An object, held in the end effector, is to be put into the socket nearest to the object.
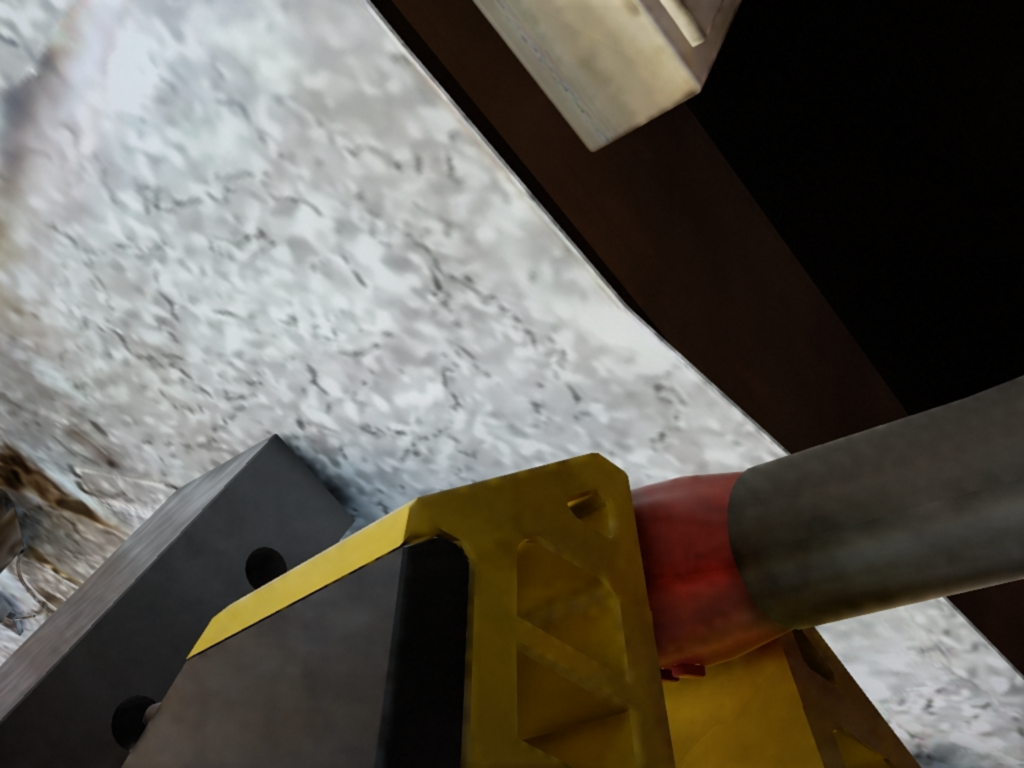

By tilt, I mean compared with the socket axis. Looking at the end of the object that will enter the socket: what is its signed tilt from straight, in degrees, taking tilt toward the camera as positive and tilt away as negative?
-2°
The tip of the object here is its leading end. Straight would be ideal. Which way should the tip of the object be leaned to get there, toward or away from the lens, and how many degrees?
Toward the lens, 2°
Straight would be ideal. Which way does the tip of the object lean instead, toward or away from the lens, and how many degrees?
Away from the lens, 2°
